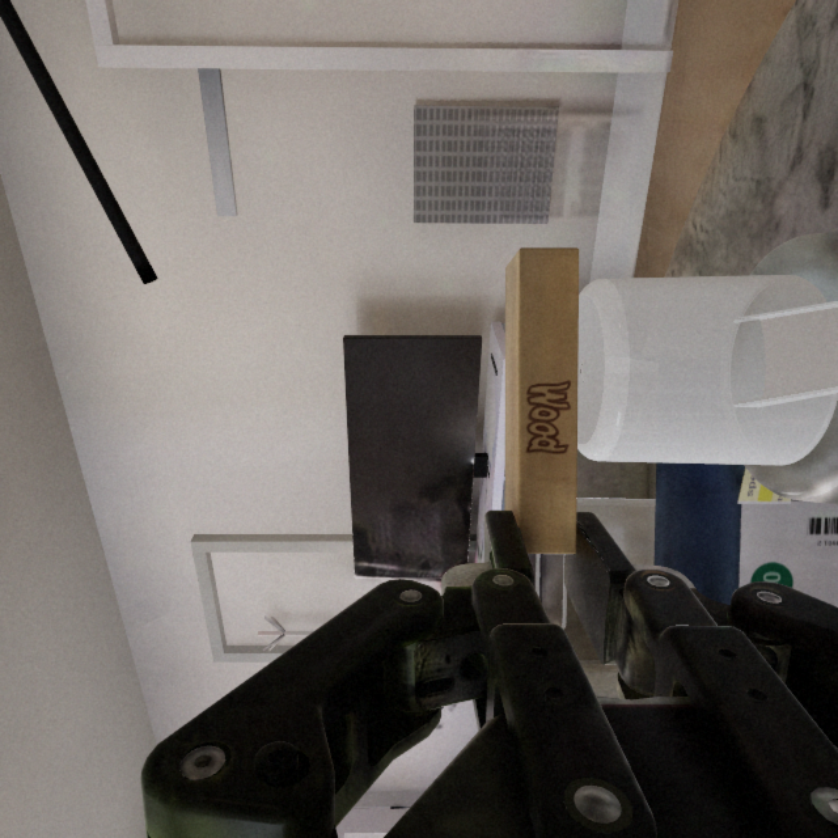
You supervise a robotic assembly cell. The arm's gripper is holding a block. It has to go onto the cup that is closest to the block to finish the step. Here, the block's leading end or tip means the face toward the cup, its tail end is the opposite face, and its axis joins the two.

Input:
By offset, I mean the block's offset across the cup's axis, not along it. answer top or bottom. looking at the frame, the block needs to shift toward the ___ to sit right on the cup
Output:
top
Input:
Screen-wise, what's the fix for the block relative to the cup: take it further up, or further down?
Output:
Take it further up on the screen.
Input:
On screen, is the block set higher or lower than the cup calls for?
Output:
lower
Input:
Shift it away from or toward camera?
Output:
Toward
